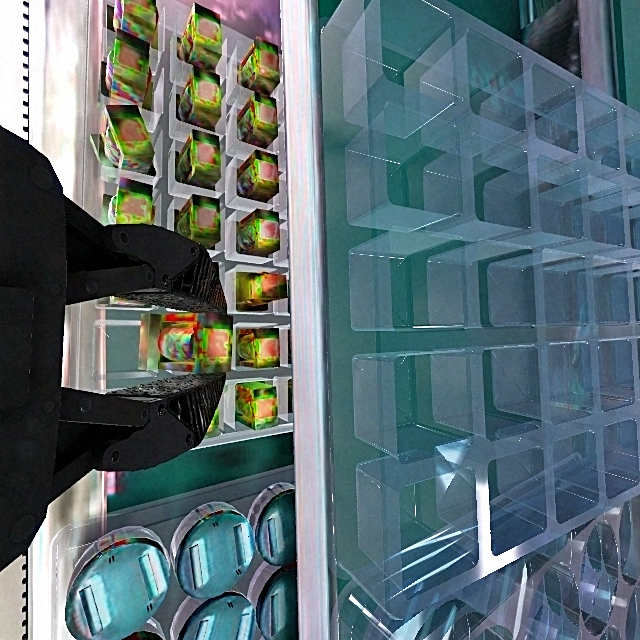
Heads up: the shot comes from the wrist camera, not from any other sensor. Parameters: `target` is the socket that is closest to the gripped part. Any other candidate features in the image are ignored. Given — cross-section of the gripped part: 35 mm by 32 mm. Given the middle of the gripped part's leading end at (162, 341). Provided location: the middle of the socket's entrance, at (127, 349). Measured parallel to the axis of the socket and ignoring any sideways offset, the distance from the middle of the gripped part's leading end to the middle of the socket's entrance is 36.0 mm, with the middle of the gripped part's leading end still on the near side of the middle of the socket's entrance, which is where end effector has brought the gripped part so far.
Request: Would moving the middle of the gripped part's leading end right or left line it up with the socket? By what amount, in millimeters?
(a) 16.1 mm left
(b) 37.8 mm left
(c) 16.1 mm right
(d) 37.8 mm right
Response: a

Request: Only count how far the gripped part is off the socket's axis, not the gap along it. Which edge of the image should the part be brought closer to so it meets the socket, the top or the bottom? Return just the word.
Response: bottom

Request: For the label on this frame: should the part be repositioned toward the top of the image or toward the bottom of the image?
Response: Bottom

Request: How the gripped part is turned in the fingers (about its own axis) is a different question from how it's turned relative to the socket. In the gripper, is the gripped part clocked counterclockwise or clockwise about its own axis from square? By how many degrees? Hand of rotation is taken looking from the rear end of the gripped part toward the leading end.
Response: clockwise, 1°

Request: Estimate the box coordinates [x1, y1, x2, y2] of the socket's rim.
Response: [91, 319, 159, 381]

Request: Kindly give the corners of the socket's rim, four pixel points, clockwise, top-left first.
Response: (93, 319), (159, 320), (158, 377), (91, 381)

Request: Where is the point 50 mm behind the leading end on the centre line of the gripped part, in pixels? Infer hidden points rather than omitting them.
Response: (216, 343)

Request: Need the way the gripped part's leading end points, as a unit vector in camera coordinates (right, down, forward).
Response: [-0.84, 0.02, 0.55]

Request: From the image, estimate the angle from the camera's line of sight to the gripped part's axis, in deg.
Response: 32°

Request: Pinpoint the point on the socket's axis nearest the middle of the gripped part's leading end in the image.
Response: (133, 350)

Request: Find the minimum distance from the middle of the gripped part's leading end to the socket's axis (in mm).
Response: 17.0 mm
